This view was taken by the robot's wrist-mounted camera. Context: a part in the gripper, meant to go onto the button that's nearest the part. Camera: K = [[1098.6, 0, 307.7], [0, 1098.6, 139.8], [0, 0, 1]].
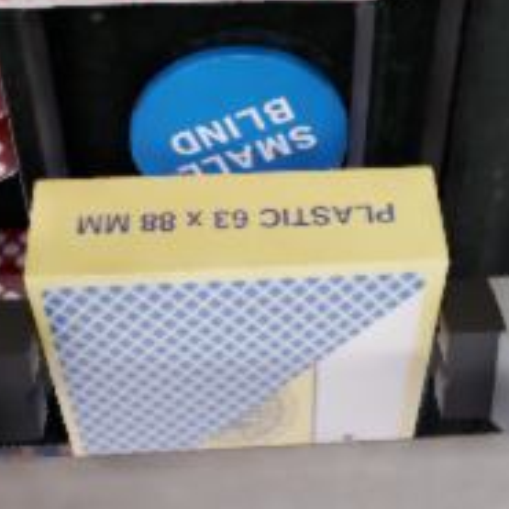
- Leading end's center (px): x=241, y=322
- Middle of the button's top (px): x=240, y=142
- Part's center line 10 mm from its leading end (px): x=243, y=367
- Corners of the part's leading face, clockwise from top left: x=34, y=178, x=433, y=164, x=389, y=424, x=99, y=439
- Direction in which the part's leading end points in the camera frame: [-0.07, -0.74, 0.67]
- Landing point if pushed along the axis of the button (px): x=235, y=156
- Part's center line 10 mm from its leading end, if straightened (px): x=243, y=364
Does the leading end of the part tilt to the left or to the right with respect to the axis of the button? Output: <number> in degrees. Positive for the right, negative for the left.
0
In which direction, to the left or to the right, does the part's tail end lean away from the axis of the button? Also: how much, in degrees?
0°
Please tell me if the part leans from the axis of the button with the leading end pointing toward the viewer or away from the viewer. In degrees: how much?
6° toward
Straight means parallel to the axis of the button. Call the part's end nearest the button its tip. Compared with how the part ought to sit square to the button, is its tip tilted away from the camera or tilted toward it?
Toward it
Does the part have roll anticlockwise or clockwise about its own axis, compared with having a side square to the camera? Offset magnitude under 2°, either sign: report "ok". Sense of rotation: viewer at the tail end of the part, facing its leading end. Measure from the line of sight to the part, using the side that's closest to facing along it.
ok
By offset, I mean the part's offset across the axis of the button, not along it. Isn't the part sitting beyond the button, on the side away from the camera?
Yes
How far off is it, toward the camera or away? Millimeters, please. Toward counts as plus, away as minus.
-4.1 mm
